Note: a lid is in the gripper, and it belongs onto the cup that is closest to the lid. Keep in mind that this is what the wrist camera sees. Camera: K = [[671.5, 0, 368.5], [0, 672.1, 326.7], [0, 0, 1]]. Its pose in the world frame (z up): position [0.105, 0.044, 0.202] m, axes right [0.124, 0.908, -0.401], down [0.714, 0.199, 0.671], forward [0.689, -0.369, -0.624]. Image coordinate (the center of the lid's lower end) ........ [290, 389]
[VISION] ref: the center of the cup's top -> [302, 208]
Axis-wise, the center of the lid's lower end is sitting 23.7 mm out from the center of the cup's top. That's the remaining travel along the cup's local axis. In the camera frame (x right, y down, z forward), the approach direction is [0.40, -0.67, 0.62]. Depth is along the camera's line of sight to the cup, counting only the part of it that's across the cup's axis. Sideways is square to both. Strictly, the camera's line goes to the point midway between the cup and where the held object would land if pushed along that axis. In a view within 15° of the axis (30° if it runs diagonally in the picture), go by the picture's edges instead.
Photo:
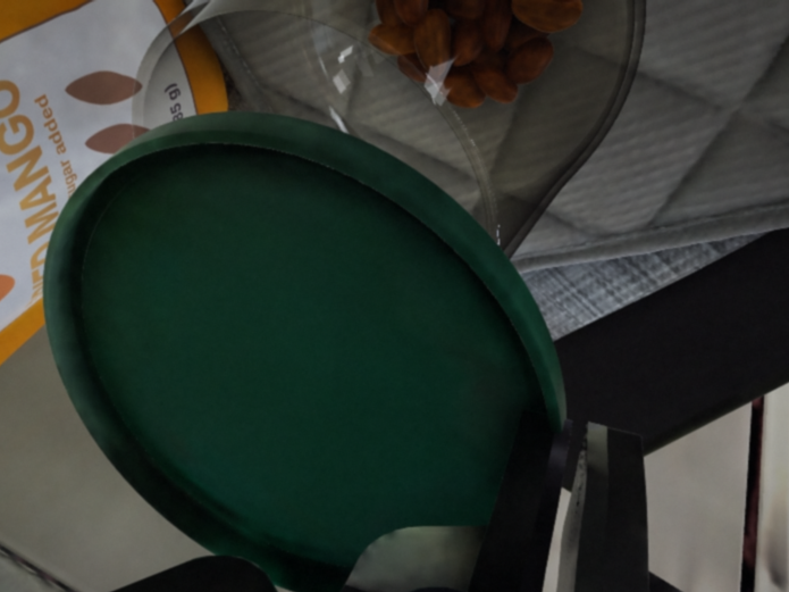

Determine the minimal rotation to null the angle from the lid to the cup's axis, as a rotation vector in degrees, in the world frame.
[4, 12, 0]
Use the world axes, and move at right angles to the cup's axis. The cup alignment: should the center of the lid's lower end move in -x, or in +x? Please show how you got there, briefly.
Move right ≈ -16.4 mm, along [0.59, 0.80, 0.00]
Move away from the camera ≈ -12.0 mm, along [0.80, -0.59, 0.00]
x: -16.4 × 0.59 + -12.0 × 0.8 = -19.3 mm
=> -x
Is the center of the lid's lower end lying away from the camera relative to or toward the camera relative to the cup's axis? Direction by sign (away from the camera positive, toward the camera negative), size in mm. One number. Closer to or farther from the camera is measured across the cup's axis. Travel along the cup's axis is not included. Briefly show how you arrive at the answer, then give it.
Leading end at [290, 389], cup at [302, 208]
Gap along the axis ≈ 23.7 mm
Pushed straight on, it lands at [349, 298]
Its miss has a component of 44.1 px away from the camera
Scale that way ≈ 3.68 px/mm
Offset = 44.1 / 3.68 = 12.0 mm
=> 12.0
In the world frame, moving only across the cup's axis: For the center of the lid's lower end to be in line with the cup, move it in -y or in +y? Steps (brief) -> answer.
Move right ≈ -16.4 mm, along [0.59, 0.80, 0.00]
Move away from the camera ≈ -12.0 mm, along [0.80, -0.59, 0.00]
y: -16.4 × 0.8 + -12.0 × -0.59 = -6.0 mm
=> -y
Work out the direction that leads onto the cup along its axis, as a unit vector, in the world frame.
[0.00, 0.00, -1.00]
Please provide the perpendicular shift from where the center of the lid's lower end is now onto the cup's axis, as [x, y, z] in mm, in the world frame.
[-19.4, -6.1, 0.0]
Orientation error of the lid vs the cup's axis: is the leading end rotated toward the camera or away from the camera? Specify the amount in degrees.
away, 12°
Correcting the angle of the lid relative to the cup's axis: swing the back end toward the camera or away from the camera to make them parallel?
away
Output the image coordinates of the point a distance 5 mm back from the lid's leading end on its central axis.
[276, 407]
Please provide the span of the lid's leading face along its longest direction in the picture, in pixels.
555 px
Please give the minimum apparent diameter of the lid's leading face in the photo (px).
399 px
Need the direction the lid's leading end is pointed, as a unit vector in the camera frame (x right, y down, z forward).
[0.35, -0.52, 0.78]
